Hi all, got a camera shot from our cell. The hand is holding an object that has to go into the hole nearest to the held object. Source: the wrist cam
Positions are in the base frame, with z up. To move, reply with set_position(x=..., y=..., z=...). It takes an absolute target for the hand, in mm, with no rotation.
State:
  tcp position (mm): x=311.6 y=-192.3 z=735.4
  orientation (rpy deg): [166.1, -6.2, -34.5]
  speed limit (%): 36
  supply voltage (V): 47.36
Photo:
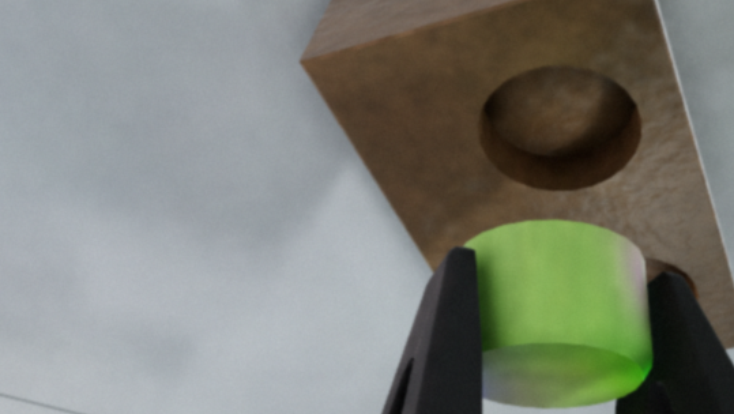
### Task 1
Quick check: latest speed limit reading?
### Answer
36%
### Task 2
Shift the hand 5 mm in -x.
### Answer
set_position(x=306.6, y=-192.3, z=735.4)
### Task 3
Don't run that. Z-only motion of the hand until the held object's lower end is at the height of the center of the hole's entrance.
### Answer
set_position(x=311.6, y=-192.3, z=707.3)
